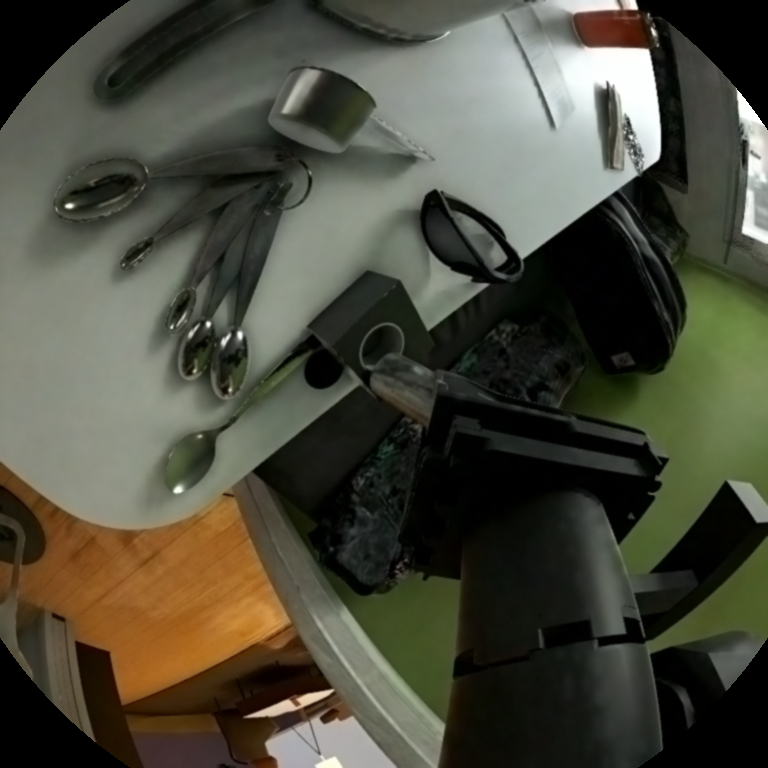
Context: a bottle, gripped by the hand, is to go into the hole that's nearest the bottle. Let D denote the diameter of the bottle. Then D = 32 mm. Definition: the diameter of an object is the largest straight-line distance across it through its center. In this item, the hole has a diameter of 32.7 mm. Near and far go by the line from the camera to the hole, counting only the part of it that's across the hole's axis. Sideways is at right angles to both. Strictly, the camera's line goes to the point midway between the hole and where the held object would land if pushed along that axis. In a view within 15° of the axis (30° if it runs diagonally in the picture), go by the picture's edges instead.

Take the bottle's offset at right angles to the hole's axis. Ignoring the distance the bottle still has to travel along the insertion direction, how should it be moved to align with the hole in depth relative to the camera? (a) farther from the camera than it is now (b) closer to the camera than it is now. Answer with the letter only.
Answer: b
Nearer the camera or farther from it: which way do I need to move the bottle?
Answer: Nearer the camera.
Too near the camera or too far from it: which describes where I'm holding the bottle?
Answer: Too far from it.
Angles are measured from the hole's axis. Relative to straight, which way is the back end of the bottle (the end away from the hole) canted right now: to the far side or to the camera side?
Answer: Far side
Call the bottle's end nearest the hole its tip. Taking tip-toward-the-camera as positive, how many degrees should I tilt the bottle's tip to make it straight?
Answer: -5 degrees
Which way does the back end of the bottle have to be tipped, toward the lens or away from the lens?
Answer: Toward the lens
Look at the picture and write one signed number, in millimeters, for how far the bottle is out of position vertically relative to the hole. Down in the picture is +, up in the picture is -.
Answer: +12.3 mm
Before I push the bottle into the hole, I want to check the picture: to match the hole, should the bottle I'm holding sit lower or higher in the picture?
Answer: higher
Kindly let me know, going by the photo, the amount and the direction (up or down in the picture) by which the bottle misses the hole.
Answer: Down, 12.3 mm
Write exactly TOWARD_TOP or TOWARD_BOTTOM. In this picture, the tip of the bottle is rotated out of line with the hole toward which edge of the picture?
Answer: TOWARD_BOTTOM
